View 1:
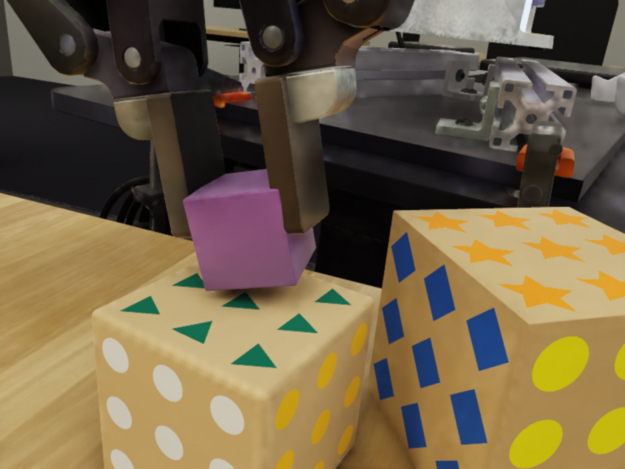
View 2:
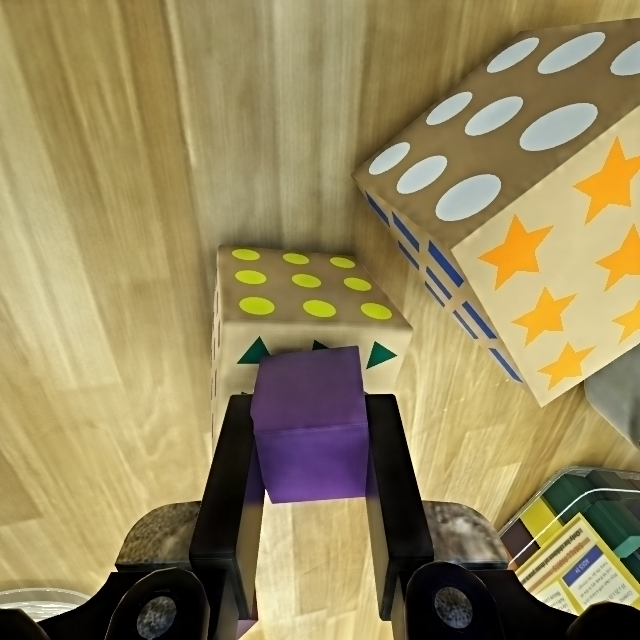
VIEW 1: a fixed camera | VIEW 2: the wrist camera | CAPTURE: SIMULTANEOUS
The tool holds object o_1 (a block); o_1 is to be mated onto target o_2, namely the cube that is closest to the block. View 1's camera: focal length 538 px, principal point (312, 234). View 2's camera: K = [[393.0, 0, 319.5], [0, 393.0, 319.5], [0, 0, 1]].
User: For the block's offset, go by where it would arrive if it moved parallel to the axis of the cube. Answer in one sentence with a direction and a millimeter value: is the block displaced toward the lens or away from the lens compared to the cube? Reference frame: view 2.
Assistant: It is displaced 10.7 mm toward the lens.

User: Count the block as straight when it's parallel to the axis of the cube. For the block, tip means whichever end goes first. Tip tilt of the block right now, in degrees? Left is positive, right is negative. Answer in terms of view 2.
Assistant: -14°

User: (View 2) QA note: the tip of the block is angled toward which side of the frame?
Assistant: Right

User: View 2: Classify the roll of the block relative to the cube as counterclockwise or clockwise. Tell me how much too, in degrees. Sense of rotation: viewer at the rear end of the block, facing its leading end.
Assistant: 20° counterclockwise

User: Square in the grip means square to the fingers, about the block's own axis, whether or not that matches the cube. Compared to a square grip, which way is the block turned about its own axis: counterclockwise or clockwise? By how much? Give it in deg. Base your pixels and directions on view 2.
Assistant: 8° counterclockwise
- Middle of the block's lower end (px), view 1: (263, 268)
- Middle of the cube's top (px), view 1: (242, 302)
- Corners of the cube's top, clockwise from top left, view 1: (89, 309), (228, 244), (376, 296), (264, 395)
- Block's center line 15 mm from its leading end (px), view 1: (253, 217)
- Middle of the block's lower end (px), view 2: (316, 386)
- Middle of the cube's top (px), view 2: (310, 402)
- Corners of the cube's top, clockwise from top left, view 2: (223, 324), (417, 330), (370, 457), (212, 469)
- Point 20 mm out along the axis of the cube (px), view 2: (327, 457)
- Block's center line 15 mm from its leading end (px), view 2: (315, 430)
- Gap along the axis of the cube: 5.3 mm
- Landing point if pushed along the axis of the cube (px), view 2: (312, 373)
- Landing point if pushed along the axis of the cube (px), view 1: (263, 285)

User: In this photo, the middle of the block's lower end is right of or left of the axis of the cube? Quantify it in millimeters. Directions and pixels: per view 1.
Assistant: 5.4 mm right

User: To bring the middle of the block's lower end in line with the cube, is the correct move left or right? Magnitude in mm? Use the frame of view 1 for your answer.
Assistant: 5.4 mm left
